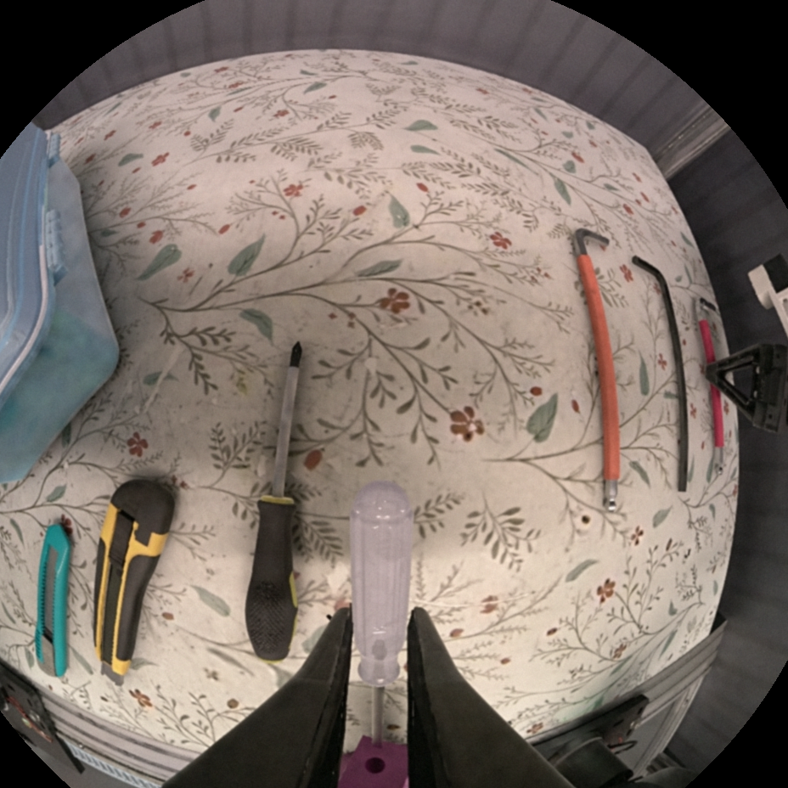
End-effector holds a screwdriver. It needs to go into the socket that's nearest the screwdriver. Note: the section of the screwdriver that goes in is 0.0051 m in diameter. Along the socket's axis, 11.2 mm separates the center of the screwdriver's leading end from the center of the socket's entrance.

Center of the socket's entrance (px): (375, 765)
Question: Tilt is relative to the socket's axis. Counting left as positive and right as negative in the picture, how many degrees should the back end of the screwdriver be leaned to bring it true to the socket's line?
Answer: 3°
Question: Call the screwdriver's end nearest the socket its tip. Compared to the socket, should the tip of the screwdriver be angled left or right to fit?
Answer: Right.
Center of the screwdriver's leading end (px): (377, 747)
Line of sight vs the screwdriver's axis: 24°
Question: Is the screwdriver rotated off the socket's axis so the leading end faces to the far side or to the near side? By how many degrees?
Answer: 1° to the near side
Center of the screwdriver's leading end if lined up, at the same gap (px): (373, 758)
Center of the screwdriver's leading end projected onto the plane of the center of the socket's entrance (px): (378, 754)
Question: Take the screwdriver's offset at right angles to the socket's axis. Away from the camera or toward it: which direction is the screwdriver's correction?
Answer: Toward the camera.
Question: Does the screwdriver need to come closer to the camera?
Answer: Yes.
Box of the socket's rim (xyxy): [364, 757, 385, 773]
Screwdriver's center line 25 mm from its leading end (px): (377, 727)
